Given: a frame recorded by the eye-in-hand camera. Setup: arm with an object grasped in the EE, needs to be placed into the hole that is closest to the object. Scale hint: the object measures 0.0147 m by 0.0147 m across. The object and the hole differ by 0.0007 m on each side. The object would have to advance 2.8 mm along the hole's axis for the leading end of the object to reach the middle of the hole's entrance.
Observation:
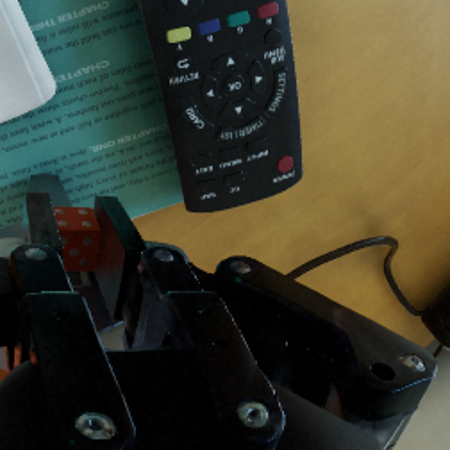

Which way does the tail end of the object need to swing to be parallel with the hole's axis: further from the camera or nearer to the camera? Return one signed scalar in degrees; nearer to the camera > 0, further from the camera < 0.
6
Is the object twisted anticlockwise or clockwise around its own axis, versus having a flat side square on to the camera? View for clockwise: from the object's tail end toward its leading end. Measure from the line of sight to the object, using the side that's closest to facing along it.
Anticlockwise
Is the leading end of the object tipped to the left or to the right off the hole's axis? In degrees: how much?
Left, 4 deg
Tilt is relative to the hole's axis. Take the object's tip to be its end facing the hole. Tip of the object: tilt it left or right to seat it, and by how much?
Right by 4°
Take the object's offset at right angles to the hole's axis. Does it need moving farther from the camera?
No.
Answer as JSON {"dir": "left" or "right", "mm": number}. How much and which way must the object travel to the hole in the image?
{"dir": "left", "mm": 2.0}
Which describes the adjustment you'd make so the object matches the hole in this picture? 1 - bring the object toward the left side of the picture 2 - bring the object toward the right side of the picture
1
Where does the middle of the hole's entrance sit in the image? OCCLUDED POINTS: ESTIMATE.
[60, 268]
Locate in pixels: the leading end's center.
[67, 258]
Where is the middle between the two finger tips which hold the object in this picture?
[68, 223]
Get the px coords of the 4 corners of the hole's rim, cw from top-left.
[32, 253], [81, 251], [89, 284], [36, 286]
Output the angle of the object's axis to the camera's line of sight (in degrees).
57 deg
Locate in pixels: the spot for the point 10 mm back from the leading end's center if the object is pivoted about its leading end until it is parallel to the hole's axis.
[69, 232]
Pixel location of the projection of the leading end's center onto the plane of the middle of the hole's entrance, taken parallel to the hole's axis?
[66, 265]
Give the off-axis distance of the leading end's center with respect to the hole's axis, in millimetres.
2.7 mm
